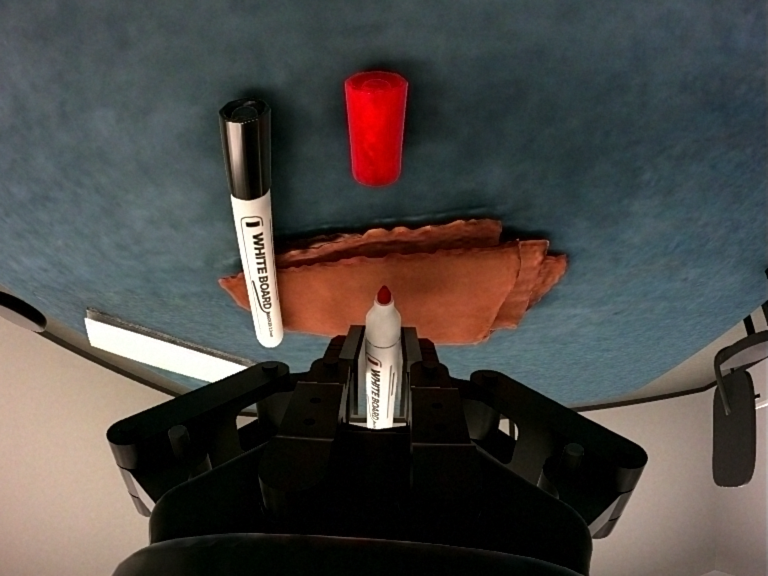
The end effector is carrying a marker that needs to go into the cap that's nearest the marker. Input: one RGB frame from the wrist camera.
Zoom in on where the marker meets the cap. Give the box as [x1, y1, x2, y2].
[250, 160, 530, 440]
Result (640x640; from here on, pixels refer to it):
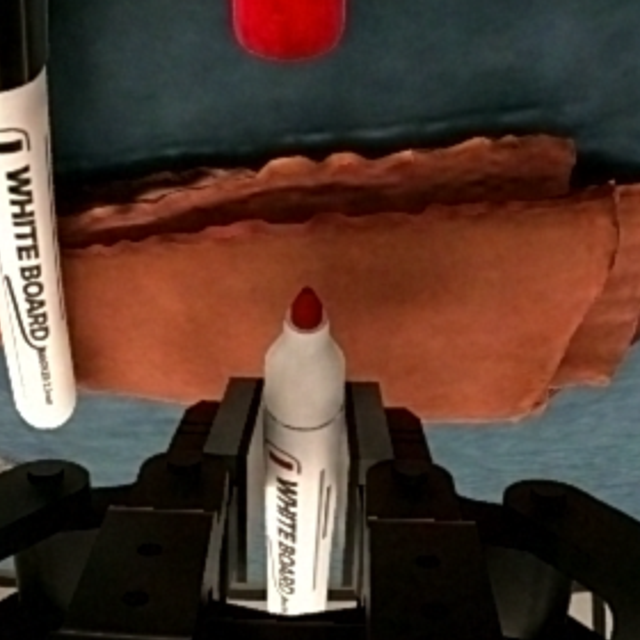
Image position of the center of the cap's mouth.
[289, 28]
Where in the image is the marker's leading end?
[307, 290]
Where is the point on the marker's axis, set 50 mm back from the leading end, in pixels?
[301, 468]
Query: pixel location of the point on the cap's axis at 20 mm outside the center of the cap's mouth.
[289, 135]
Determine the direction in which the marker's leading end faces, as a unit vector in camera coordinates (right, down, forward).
[0.02, -0.67, -0.74]
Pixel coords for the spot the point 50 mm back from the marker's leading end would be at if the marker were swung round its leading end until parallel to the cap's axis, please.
[304, 449]
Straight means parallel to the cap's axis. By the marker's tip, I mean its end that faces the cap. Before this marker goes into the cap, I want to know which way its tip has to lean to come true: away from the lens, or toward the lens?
Toward the lens
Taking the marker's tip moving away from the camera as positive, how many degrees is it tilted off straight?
5°
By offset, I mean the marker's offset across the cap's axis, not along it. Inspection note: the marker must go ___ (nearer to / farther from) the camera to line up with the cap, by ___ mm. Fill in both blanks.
Farther from, 22.8 mm
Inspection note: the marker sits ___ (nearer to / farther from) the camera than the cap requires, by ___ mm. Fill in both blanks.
Nearer to, 22.8 mm
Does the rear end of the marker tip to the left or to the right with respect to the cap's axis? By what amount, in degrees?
Left, 1 deg
